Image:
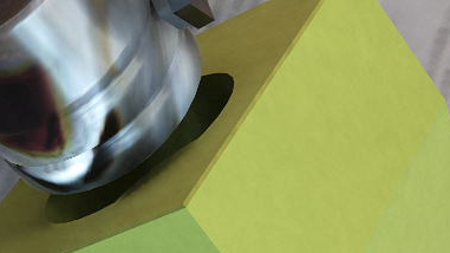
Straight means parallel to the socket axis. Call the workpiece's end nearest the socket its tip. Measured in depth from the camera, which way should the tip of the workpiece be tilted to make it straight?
Toward the camera
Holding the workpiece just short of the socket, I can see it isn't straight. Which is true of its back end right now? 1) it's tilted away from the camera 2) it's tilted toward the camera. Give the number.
2
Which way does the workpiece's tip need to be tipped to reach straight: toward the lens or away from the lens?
Toward the lens, by 20°.
